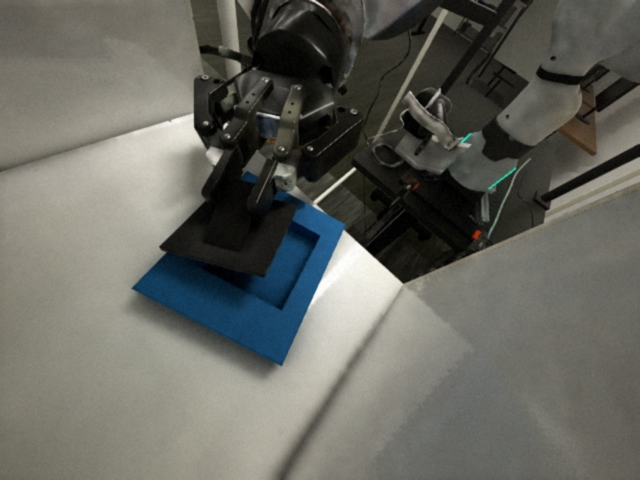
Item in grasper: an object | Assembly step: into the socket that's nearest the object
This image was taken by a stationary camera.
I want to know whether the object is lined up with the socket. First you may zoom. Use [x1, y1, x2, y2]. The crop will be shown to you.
[90, 70, 420, 400]
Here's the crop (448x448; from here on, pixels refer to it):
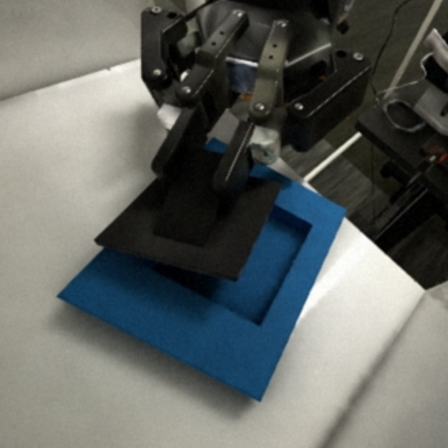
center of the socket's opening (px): (237,242)
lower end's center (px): (202,213)
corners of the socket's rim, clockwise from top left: (219,173), (313,224), (260,326), (141,263)
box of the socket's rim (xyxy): [141, 173, 313, 326]
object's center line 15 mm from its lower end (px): (197,191)
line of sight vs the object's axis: 46°
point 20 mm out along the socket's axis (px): (239,225)
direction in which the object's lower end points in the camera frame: [-0.13, 0.66, 0.74]
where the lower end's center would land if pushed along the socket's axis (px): (204,225)
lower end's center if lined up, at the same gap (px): (238,231)
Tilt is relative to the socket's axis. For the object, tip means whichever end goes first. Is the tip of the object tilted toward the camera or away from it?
toward
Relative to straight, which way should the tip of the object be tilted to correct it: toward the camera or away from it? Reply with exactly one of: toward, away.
away
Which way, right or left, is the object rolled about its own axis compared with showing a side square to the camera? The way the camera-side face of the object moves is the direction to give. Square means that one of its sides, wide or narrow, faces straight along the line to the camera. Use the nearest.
left
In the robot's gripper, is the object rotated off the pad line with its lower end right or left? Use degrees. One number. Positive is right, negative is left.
0
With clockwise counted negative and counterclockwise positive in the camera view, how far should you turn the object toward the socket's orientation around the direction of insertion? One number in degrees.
-9°
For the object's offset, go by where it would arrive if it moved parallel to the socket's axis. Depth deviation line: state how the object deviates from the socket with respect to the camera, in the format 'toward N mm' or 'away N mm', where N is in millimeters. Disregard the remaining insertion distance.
away 10.6 mm
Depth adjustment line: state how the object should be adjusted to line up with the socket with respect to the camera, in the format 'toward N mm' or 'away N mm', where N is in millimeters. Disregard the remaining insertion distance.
toward 10.6 mm
